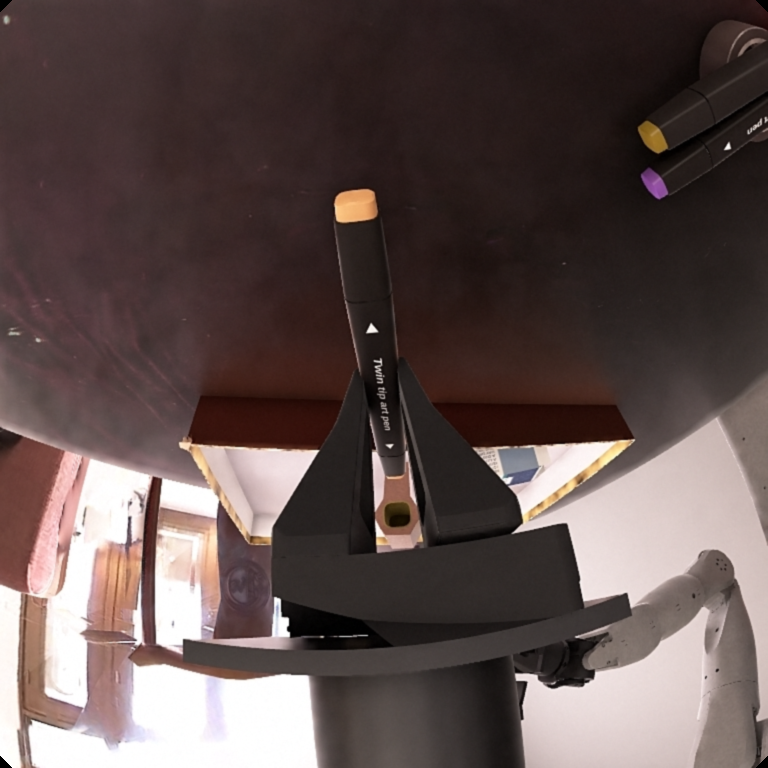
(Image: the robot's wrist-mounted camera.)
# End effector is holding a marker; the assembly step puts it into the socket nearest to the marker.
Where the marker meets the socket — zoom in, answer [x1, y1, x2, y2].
[320, 430, 460, 570]
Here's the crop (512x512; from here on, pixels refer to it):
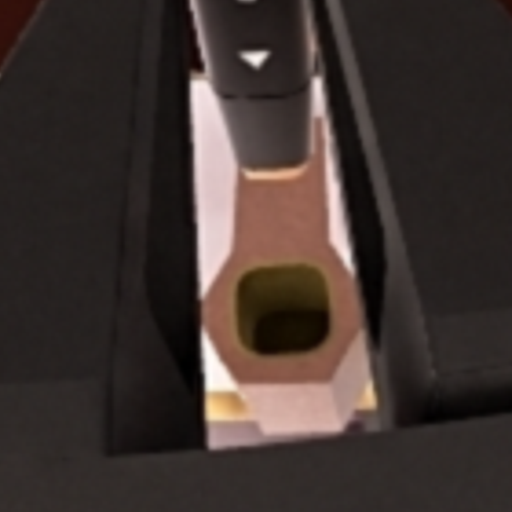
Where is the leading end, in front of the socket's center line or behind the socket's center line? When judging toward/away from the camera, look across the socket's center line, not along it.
In front
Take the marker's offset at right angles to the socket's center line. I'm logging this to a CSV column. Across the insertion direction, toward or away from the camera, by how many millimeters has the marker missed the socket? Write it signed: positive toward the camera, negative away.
3.0
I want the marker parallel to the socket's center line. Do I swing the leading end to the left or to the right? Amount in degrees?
3° right
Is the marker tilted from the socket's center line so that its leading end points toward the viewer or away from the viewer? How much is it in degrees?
3° toward
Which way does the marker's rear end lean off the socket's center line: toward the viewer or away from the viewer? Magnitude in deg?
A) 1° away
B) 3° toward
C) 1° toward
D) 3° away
D
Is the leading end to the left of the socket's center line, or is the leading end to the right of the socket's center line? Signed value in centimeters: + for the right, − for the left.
0.64
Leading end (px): (274, 150)
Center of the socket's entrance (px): (282, 308)
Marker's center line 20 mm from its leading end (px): (264, 87)
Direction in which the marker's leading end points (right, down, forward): [0.09, 0.64, 0.76]
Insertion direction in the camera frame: [0.12, 0.60, 0.79]
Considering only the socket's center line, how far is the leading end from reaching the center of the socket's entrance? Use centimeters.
Can't tell exactly from this far: probably 6.80 to 9.90 cm. A closer look would settle it.
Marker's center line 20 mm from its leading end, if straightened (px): (260, 94)
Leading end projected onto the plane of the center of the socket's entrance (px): (315, 313)
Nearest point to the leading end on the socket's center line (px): (229, 144)
